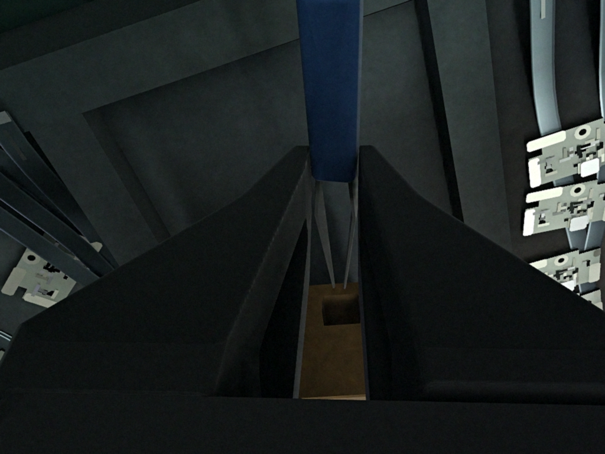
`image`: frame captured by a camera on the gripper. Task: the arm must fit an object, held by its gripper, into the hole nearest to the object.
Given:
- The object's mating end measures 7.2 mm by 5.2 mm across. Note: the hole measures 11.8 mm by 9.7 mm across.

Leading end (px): [339, 287]
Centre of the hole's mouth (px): [341, 309]
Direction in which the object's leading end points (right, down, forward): [0.06, 0.45, 0.89]
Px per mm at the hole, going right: 3.3
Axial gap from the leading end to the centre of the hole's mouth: 17 mm
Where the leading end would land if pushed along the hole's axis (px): [341, 309]

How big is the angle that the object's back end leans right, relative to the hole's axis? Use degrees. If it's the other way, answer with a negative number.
1.3

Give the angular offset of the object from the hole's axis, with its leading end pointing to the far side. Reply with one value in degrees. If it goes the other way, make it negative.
2.3

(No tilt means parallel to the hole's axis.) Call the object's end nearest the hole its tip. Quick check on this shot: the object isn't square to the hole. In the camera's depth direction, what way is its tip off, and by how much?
Away from the camera, 2.3°

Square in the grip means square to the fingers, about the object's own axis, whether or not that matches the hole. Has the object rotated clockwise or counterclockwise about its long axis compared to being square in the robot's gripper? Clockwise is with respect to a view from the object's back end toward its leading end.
Clockwise

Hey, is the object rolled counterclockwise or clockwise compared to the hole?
Clockwise

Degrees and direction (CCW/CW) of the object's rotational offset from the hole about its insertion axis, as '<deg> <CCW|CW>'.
9.4 CW
